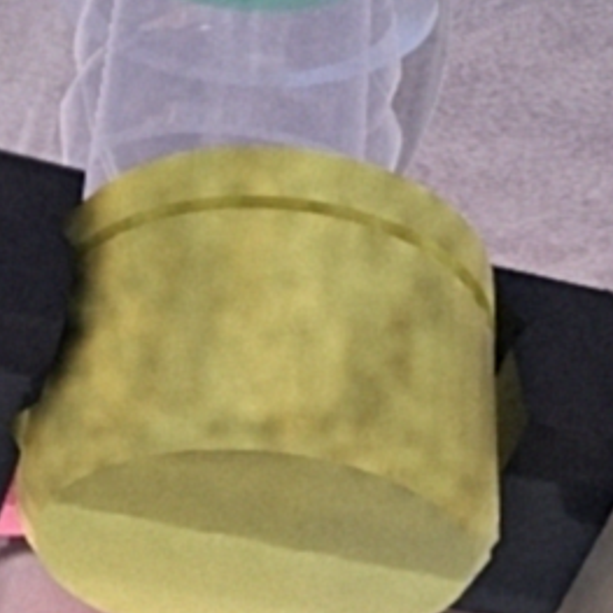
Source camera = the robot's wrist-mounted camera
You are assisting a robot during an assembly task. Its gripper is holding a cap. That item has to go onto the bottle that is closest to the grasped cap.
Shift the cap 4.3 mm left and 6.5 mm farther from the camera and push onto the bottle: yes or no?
No. Tilt the cap's rear end 14 degrees farther from the camera, pivoting on its leading end. Then make that move, and slide it straight on.
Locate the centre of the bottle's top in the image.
(224, 191)
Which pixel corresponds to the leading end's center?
(274, 281)
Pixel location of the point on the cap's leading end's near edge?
(289, 147)
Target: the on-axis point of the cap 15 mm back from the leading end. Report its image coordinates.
(258, 488)
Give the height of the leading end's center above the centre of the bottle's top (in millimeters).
9.0 mm
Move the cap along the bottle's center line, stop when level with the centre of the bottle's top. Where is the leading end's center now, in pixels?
(283, 162)
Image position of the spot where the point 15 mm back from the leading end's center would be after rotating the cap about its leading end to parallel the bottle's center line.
(256, 507)
